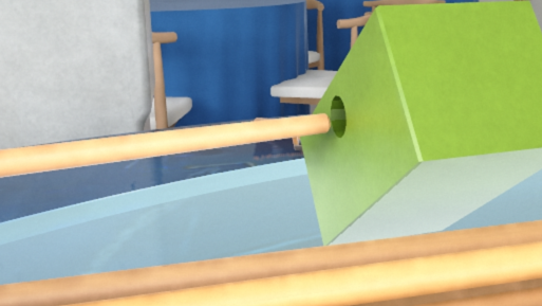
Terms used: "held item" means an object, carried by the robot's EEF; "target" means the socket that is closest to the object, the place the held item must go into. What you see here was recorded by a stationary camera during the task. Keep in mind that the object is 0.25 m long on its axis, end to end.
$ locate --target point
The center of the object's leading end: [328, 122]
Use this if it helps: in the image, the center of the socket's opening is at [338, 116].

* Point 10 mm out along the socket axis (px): [302, 119]

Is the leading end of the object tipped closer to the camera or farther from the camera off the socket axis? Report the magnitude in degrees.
0.2° closer

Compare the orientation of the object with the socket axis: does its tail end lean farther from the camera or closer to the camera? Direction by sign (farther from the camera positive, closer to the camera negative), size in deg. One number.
0.2
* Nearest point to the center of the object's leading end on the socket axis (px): [331, 117]

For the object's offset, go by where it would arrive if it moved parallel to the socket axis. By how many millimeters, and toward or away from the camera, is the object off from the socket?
3 mm away from the camera.

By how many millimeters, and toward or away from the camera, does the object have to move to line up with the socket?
3 mm toward the camera.

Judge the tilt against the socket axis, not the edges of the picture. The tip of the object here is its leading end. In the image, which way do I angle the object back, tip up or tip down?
Tip down

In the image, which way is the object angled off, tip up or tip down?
Tip up
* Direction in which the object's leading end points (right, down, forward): [0.95, -0.13, 0.29]
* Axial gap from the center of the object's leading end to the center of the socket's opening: 0.2 cm
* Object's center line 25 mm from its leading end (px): [236, 134]
